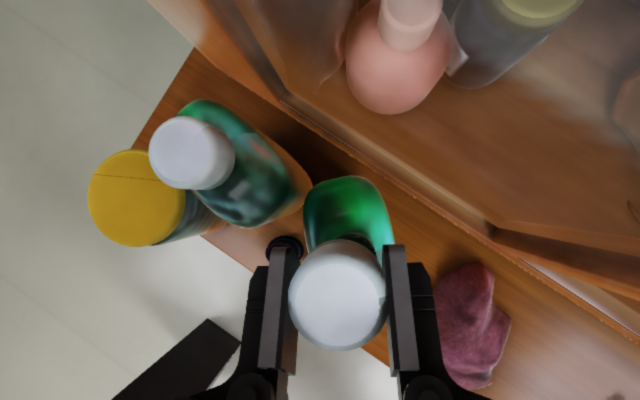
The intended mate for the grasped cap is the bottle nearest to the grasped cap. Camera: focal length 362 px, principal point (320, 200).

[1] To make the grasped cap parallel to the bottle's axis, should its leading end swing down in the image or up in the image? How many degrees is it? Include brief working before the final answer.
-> Leading end at (340, 281)
20 mm back along its center line: (337, 300)
If it were straight, that would be at (339, 296)
The difference has a component of 4.2 px down in the image
At about 3.26 px/mm, that's 4.2 / 3.26 = 1.3 mm
Its back end leans asin(1.3 / 20) = 4° that way, so its leading end points up in the image
So: 4° down

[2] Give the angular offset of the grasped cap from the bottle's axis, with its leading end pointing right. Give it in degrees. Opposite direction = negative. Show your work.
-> Leading end at (340, 281)
20 mm back along its center line: (337, 300)
If it were straight, that would be at (339, 296)
The difference has a component of 1.5 px left
At about 3.27 px/mm, that's 1.5 / 3.27 = 0.5 mm
Its back end leans asin(0.5 / 20) = 1° that way, so its leading end points right
So: 1

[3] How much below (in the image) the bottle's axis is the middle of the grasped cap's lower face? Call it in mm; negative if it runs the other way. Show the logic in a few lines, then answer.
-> Leading end at (340, 281), bottle at (351, 266)
Gap along the axis ≈ 17.4 mm
Pushed straight on, it lands at (342, 271)
Its miss has a component of 5.8 px down in the image
Scale that way ≈ 2.44 px/mm
Offset = 5.8 / 2.44 = 2.4 mm
So: 2.4
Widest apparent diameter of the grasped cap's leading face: 86 px
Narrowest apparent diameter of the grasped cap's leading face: 83 px
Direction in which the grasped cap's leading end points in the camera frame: [0.11, -0.07, 0.99]
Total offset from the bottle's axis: 4.4 mm
